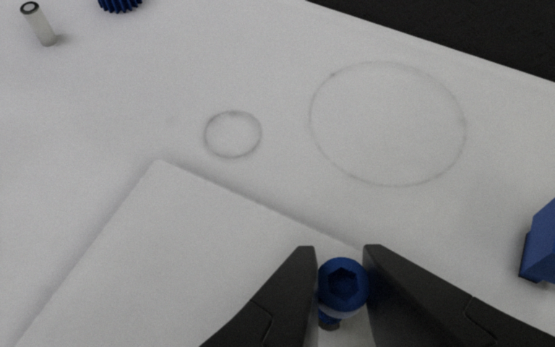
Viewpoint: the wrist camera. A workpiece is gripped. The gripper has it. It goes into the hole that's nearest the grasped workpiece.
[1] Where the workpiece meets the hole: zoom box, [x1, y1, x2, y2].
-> [280, 247, 380, 347]
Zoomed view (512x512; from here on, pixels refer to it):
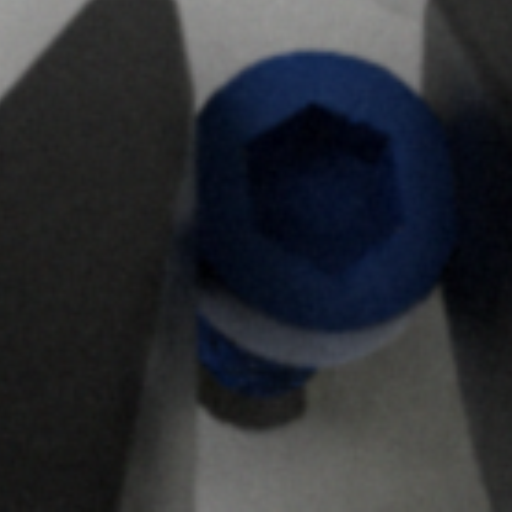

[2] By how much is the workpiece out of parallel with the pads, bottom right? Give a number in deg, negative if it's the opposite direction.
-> -2

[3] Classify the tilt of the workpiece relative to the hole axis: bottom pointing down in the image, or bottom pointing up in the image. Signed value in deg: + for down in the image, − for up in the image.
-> -1

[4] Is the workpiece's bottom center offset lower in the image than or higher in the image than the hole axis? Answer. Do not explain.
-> Higher

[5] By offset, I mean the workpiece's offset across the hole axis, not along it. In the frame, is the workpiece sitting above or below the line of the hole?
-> Above
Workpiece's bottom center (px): [257, 320]
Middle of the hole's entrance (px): [254, 345]
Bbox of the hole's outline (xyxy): [174, 264, 334, 428]
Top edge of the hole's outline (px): [249, 263]
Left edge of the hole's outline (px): [174, 345]
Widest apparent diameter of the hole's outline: 167 px
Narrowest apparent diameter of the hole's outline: 155 px
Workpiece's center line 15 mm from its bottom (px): [289, 254]

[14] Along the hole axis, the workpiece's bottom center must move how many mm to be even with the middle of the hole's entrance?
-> Unclear from nearly end-on: about 0 to 7 mm. A side view would help.
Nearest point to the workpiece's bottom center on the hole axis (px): [258, 333]
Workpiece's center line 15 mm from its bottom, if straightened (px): [285, 249]
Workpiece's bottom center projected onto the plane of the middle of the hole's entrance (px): [253, 332]
